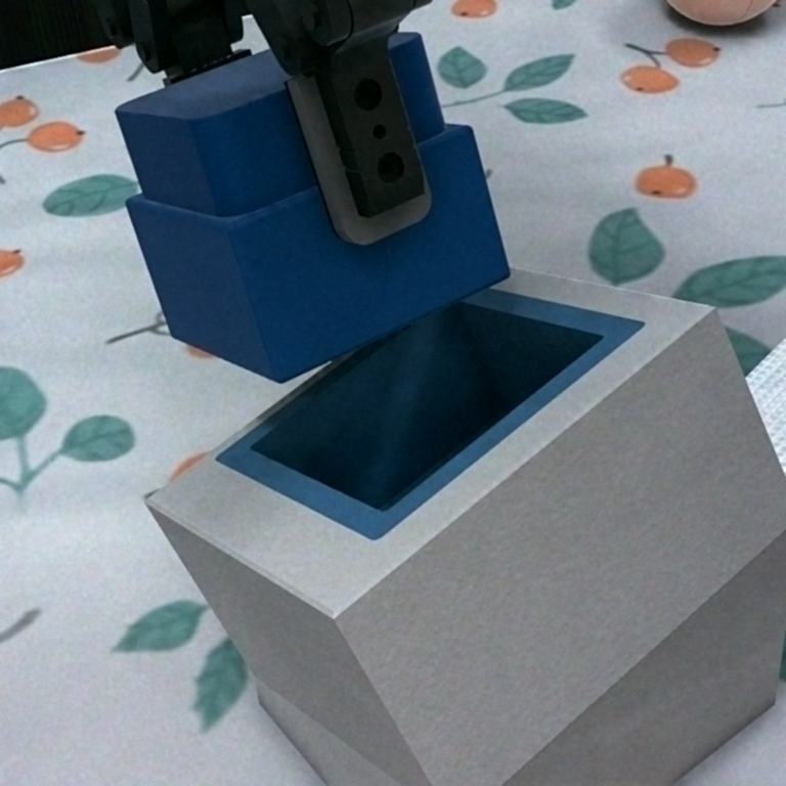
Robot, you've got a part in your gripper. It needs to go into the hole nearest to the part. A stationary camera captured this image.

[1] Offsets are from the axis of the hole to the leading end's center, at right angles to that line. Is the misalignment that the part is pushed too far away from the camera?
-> Yes
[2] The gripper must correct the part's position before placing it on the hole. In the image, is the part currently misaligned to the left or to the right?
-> To the left
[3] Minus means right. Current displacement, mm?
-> 8 mm
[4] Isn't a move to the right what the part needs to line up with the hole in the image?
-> Yes
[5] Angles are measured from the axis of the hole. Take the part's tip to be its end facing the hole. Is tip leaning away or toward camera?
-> toward
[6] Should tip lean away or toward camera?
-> away
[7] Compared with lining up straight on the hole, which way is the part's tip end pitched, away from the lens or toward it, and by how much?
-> Toward the lens, 4°
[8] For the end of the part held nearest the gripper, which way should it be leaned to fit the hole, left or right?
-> left
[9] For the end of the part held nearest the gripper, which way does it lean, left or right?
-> right
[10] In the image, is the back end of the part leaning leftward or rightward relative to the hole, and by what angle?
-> Rightward, 11°
